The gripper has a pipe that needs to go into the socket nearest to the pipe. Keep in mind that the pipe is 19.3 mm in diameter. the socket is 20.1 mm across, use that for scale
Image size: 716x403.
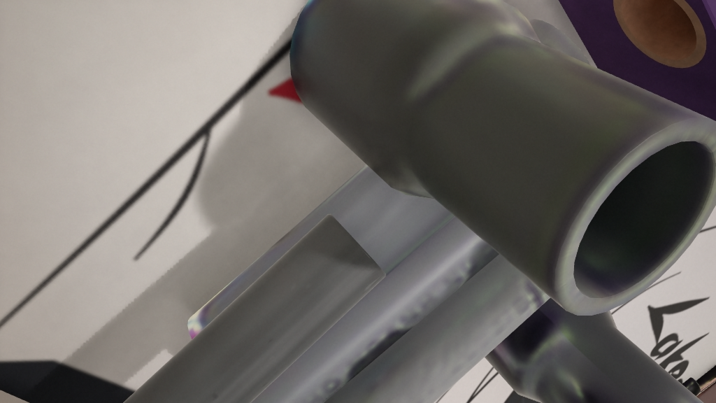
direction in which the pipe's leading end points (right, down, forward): [0.73, -0.68, 0.06]
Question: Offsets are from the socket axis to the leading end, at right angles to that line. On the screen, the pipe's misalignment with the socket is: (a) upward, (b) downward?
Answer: (a) upward
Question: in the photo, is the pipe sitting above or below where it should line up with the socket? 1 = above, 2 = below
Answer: 1
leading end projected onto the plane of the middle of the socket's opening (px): (630, 6)
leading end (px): (358, 243)
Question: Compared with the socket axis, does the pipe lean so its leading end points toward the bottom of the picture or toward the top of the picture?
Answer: up
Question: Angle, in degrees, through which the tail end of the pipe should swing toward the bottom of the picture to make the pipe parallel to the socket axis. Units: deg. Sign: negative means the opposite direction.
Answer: -2
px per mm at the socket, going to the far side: 2.7
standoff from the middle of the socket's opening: 83 mm
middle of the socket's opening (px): (657, 24)
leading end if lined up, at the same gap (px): (378, 267)
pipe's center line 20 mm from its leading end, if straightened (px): (291, 301)
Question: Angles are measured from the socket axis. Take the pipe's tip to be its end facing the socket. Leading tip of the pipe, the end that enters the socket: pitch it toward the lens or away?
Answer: Toward the lens
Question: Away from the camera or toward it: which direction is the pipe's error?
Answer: Away from the camera.
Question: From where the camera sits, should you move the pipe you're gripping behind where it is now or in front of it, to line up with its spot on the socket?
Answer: In front
